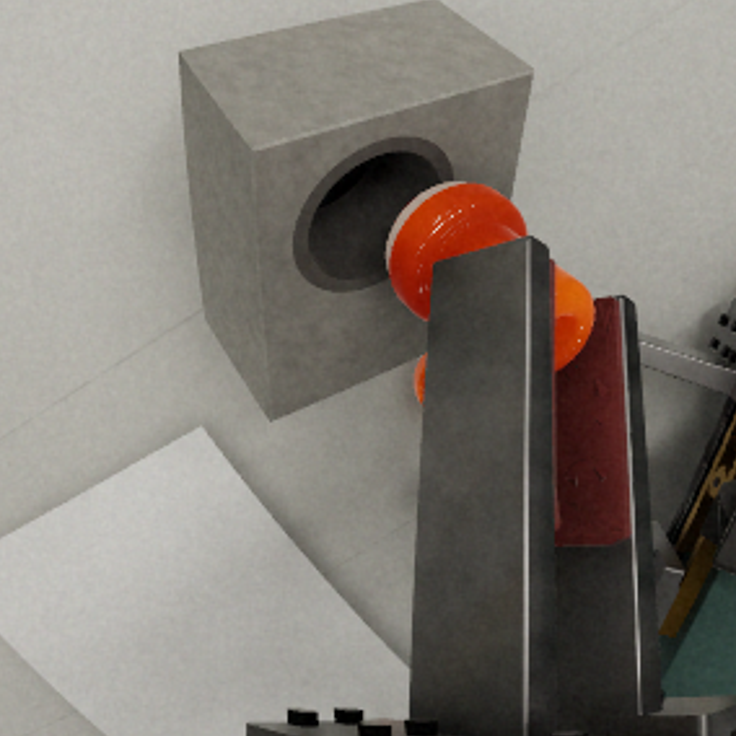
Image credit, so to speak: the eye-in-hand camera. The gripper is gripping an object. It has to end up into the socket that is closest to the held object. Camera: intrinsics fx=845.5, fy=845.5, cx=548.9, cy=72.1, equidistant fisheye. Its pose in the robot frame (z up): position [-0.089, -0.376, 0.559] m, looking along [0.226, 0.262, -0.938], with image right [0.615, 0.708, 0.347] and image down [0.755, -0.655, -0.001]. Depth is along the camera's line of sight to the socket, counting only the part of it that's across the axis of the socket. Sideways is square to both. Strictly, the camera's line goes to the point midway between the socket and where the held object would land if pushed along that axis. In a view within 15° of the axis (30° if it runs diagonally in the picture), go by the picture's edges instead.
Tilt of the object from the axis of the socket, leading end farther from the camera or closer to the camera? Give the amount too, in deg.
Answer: Farther, 10.6°

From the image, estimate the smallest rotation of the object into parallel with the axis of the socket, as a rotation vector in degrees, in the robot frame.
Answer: [2, 11, -2]

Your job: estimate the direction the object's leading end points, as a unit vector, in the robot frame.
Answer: [-0.45, -0.04, -0.89]

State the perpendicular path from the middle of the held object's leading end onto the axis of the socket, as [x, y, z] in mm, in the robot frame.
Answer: [-8.4, -5.8, 6.5]

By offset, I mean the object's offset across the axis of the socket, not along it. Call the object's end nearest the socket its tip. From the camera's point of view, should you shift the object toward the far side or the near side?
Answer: The near side

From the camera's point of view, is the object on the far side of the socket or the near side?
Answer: The far side

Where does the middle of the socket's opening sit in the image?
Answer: [376, 217]

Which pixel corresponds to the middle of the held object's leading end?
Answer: [436, 235]

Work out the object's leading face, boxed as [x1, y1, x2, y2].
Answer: [383, 180, 486, 287]

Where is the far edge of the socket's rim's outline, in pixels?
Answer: [409, 251]

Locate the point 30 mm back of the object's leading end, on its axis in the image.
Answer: [537, 320]

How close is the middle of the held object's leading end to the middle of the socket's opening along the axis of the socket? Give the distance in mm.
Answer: 3.6 mm

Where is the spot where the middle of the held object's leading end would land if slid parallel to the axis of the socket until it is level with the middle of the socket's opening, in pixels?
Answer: [425, 223]

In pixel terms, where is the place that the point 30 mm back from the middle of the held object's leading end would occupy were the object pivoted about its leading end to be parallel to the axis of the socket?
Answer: [544, 340]
